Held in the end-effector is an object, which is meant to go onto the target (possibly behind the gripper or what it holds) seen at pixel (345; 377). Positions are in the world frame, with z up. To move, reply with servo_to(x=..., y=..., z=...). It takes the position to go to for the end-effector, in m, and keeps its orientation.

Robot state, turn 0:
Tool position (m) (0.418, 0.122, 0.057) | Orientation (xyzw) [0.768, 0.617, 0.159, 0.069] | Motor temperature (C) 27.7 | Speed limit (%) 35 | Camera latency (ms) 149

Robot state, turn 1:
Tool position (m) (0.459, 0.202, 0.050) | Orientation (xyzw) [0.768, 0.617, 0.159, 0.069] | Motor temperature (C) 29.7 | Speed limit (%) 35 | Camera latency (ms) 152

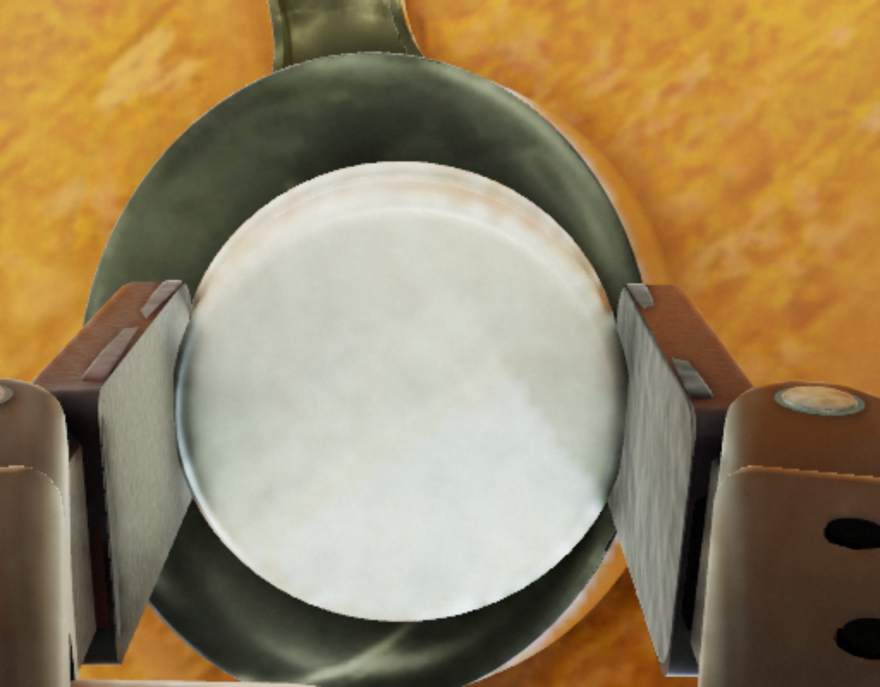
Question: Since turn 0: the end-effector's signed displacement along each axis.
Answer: (0.041, 0.080, -0.007)
